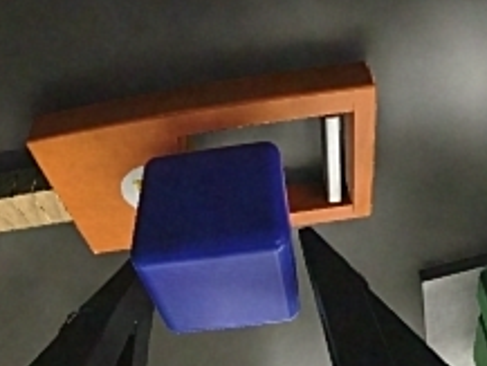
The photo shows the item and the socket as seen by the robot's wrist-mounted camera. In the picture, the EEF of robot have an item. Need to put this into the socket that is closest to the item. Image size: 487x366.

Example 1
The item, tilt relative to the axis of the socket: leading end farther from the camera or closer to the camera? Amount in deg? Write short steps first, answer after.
If it were straight, the item would be seen about 48° from end-on
It's seen about 44° from end-on
Its rear end leans 48 - 44 = 4° closer to the camera, so its leading end points farther from the camera
So: 4° farther
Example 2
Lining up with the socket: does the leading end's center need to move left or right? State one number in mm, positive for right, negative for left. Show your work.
Leading end at [220, 190], socket at [272, 173]
Gap along the axis ≈ 8.9 mm
Pushed straight in, it lands at [220, 170]
Its miss has a component of 51.8 px left
Scale that way ≈ 3.0 px/mm
Offset = 51.8 / 3.0 = 17.3 mm
So: 17.3
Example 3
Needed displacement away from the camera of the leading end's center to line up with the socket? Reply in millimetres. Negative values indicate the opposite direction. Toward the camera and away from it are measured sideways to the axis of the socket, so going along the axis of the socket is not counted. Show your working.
Leading end at [220, 190], socket at [272, 173]
Gap along the axis ≈ 8.9 mm
Pushed straight in, it lands at [220, 170]
Its miss has a component of 6.7 px closer to the camera
Scale that way ≈ 2.08 px/mm
Offset = 6.7 / 2.08 = 3.2 mm
So: 3.2
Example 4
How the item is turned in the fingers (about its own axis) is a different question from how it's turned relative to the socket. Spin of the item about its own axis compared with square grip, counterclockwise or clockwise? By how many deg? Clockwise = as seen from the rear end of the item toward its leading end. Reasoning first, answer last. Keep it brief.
Across its leading end, its midline runs from [162, 198] to [281, 182]
Square in the fingers, that would run from [162, 199] to [281, 181]
So it's rolled about 1° clockwise
So: 1° clockwise
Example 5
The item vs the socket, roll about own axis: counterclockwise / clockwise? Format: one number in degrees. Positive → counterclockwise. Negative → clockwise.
0
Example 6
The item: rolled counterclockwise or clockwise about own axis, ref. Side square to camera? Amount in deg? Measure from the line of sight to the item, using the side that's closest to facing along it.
11° counterclockwise
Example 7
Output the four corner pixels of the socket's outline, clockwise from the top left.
[175, 137], [353, 111], [353, 204], [205, 224]
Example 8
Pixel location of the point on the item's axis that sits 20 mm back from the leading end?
[220, 237]
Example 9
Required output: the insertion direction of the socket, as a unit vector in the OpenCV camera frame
[-0.08, -0.78, 0.62]
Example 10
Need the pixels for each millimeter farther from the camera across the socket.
2.0
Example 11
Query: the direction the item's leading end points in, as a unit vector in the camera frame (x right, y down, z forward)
[-0.06, -0.73, 0.68]
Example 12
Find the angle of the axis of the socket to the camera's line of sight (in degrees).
47
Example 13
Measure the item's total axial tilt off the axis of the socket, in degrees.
5
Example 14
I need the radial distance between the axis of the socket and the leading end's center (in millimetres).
17.6
